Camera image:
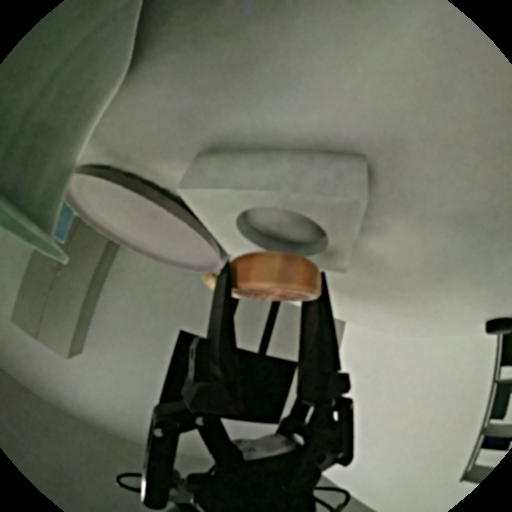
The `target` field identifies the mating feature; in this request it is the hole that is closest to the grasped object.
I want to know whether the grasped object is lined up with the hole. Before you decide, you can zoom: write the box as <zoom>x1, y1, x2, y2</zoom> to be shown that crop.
<zoom>190, 170, 370, 350</zoom>
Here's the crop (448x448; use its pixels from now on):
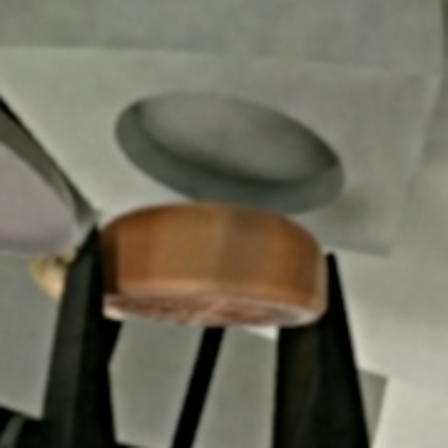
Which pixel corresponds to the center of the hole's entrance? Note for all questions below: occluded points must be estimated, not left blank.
(227, 163)
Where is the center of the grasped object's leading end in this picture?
(210, 230)
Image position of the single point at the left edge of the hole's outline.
(114, 134)
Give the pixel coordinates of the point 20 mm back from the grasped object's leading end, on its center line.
(204, 312)
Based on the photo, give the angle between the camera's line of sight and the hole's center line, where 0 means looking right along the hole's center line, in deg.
63°
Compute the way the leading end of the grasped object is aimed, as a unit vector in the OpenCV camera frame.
[0.08, -0.95, 0.30]
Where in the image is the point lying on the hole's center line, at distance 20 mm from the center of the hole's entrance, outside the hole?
(207, 235)
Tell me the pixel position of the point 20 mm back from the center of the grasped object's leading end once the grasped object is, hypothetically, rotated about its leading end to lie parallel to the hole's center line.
(188, 309)
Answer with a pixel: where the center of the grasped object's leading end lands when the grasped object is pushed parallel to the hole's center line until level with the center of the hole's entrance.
(227, 164)
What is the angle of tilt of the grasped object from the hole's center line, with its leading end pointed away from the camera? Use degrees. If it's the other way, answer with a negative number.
-4
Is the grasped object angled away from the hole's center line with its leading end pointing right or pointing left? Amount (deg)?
left, 11°
